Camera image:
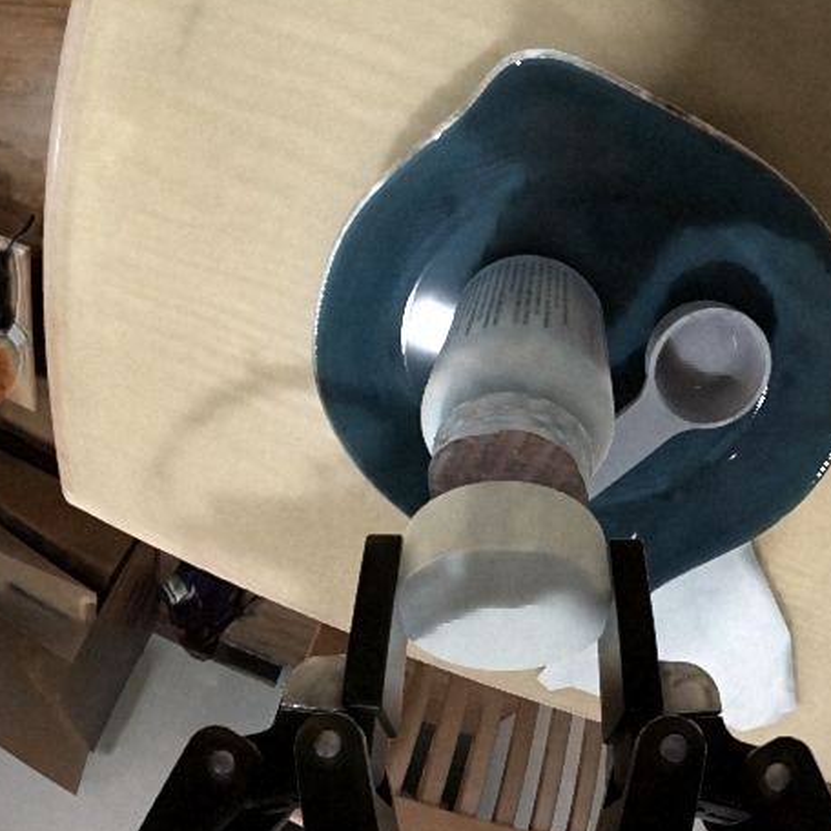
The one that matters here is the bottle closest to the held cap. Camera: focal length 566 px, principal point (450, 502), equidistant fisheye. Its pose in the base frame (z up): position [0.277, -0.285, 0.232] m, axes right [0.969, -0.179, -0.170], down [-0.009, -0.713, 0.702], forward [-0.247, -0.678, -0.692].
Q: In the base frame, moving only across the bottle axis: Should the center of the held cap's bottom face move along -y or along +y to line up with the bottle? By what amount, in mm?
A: +y, 5.9 mm

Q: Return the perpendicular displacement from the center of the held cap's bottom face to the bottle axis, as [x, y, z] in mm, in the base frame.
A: [0.4, 5.9, 0.0]

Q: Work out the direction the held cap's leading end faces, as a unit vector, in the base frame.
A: [-0.10, 0.01, -1.00]

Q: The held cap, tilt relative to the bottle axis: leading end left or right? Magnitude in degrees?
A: left, 5.6 degrees

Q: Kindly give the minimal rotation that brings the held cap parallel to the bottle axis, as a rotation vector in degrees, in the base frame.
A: [0, -6, 0]

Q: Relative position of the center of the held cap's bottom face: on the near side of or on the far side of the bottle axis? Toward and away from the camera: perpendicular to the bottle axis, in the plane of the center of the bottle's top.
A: far side

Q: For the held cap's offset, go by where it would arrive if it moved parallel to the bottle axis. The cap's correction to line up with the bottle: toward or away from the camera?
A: Toward

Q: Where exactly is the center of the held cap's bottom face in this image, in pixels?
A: (503, 555)

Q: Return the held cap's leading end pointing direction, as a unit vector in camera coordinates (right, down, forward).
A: [0.07, -0.70, 0.71]

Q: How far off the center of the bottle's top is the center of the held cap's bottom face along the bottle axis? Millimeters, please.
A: 12.7 mm

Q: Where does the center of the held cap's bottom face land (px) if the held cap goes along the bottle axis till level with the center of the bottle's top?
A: (509, 513)

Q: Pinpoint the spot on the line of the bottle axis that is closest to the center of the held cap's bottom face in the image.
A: (502, 536)
